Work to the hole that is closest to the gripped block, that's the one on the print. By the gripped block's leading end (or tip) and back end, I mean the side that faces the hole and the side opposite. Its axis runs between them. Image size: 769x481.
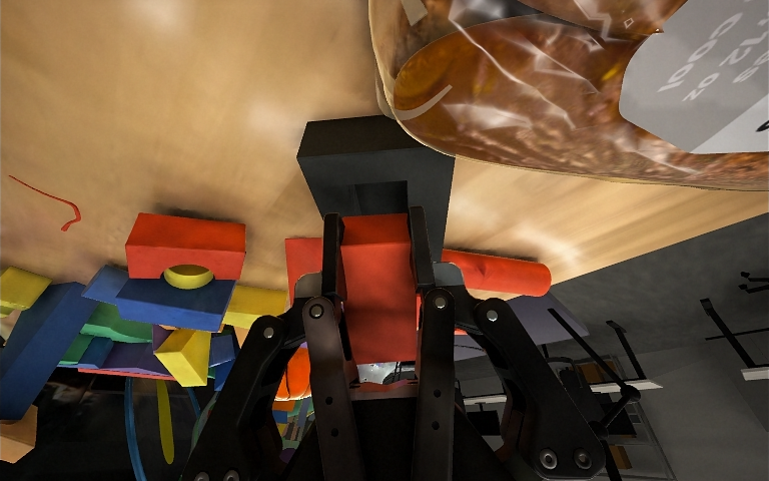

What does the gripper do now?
Swing the gripped block's back end 2° left and 28° away from the camera, pivoting on its leading end. Roll it 3° counterclockwise, as seen from its back end. Move the gripped block 2.4 mm right. Then slide it straight in.
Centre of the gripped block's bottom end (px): (378, 270)
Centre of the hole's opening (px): (382, 223)
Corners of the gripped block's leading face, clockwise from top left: (342, 216), (406, 212), (408, 315), (355, 319)
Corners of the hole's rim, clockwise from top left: (345, 184), (407, 180), (409, 251), (364, 253)
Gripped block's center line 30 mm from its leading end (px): (380, 300)
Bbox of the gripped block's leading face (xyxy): [342, 212, 408, 319]
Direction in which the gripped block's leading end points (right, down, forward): [-0.05, -0.43, 0.90]
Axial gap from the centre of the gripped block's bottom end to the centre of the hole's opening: 39.1 mm
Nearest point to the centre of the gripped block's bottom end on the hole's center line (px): (382, 270)
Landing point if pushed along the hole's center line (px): (379, 222)
